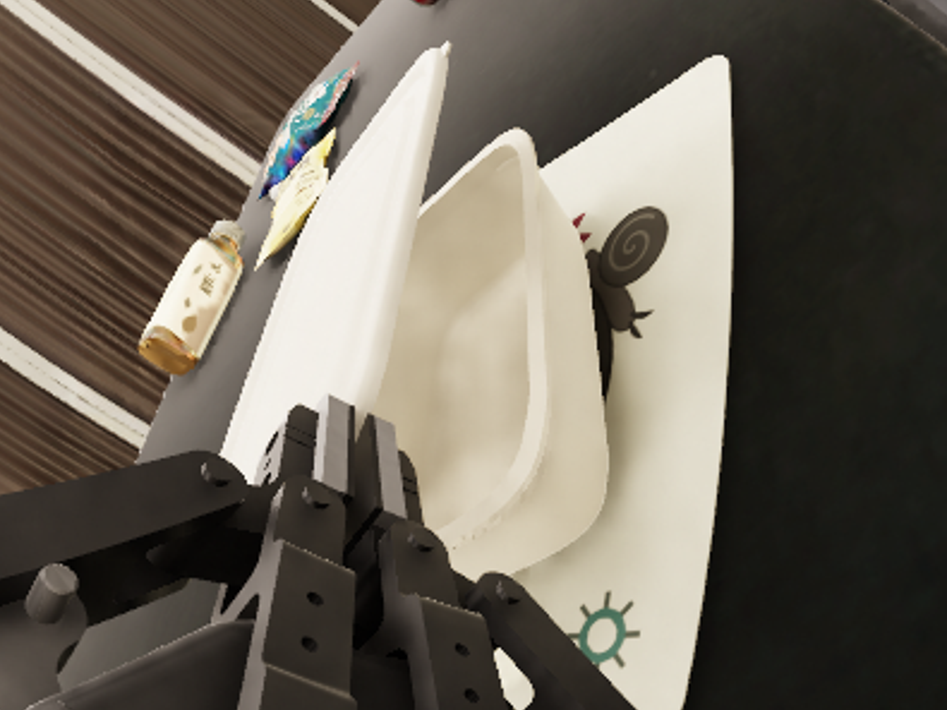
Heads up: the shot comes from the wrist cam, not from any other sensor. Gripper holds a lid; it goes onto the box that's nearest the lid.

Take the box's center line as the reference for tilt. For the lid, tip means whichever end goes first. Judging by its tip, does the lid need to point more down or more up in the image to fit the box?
down
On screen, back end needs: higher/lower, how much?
Higher, 6.6°
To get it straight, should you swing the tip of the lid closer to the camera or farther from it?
farther
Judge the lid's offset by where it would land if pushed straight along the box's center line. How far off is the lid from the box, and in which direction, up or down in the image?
2.1 mm down
